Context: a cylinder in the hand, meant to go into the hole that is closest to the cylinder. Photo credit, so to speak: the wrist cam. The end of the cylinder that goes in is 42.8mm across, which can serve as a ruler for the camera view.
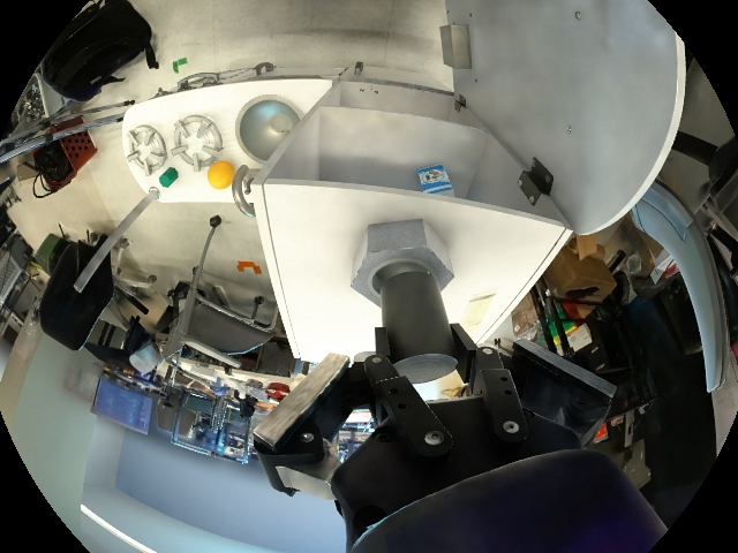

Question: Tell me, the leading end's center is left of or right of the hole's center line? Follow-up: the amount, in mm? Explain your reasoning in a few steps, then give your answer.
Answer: Leading end at [409, 290], hole at [402, 282]
Gap along the axis ≈ 6.8 mm
Pushed straight in, it lands at [408, 283]
Its miss has a component of 6.8 px right
Scale that way ≈ 1.36 px/mm
Offset = 6.8 / 1.36 = 5.0 mm
=> 5.0 mm right
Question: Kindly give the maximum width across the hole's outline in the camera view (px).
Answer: 60
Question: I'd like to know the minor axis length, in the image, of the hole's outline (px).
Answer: 38
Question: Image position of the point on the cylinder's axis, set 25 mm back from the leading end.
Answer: [414, 319]
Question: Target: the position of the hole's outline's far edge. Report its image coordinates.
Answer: [403, 300]
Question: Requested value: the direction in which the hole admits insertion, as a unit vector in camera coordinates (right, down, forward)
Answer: [0.03, -0.76, 0.65]
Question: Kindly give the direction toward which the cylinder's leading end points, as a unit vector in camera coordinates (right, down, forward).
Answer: [-0.04, -0.72, 0.69]
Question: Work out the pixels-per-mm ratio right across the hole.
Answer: 1.4
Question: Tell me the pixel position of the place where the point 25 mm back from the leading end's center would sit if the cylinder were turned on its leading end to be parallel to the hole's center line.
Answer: [411, 320]
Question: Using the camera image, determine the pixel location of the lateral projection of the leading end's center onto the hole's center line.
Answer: [402, 289]
